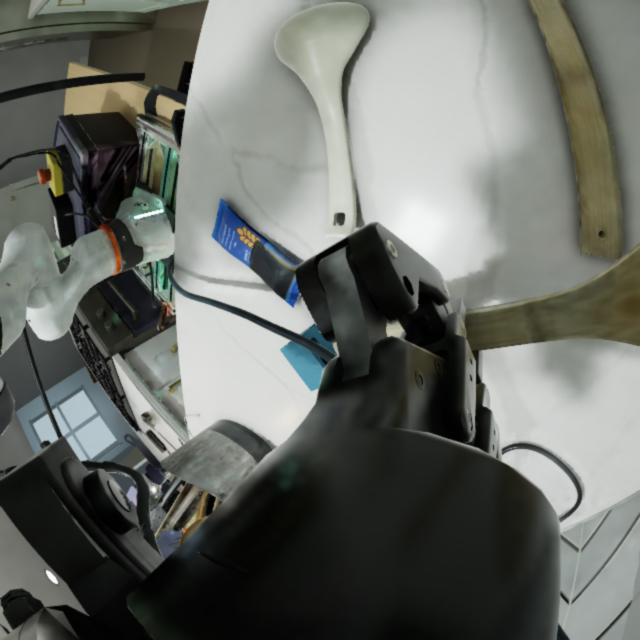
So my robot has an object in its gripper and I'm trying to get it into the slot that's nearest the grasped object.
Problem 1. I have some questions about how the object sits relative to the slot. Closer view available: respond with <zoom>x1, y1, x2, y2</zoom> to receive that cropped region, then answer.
<zoom>260, 300, 360, 400</zoom>
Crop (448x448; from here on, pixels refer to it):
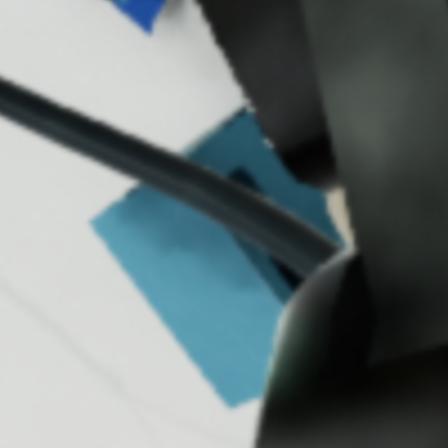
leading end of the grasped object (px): (348, 215)
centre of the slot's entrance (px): (271, 232)
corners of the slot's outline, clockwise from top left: (214, 186), (242, 163), (325, 276), (300, 302)
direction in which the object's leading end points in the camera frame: [-0.53, 0.13, 0.84]
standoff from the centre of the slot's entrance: 24.4 mm
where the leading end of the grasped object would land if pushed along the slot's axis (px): (271, 256)
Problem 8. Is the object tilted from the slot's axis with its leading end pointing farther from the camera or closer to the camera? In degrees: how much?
farther, 12.1 deg
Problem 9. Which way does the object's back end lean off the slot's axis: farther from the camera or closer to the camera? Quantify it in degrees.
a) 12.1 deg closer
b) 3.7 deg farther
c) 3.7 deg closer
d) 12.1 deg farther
a
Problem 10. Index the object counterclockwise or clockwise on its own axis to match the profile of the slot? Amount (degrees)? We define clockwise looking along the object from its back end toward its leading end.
counterclockwise, 3.2 deg
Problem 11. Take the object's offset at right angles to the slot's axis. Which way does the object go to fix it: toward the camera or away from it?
Away from the camera, 3.1 mm.
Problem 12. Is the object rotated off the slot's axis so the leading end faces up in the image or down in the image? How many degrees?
up, 12.6 deg
